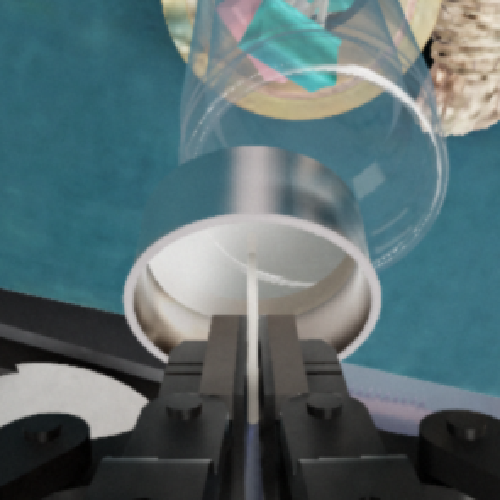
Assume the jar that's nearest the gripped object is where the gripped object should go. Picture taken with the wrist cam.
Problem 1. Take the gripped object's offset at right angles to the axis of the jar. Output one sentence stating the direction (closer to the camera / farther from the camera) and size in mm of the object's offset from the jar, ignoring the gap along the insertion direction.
The object is 1.9 mm farther from the camera.

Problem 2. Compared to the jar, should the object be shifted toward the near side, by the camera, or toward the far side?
Toward the near side, 1.9 mm.

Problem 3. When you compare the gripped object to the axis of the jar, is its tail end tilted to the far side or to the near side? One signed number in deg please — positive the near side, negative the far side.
-9.7

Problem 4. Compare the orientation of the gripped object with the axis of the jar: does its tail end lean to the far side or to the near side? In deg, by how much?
9.7° to the far side

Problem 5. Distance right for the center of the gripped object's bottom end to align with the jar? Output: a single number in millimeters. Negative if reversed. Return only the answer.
+14.4

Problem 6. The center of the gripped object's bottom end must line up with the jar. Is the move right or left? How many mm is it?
14.4 mm right

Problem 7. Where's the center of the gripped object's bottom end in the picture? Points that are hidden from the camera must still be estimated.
(252, 232)

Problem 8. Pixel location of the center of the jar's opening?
(314, 185)

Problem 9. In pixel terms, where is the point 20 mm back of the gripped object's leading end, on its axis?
(252, 302)

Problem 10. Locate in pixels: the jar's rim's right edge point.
(434, 178)

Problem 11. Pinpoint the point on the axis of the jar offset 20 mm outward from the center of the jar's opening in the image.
(320, 235)

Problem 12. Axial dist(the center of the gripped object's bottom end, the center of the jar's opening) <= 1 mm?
No

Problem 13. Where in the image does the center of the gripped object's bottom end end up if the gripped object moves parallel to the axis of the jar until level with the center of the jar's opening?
(252, 196)
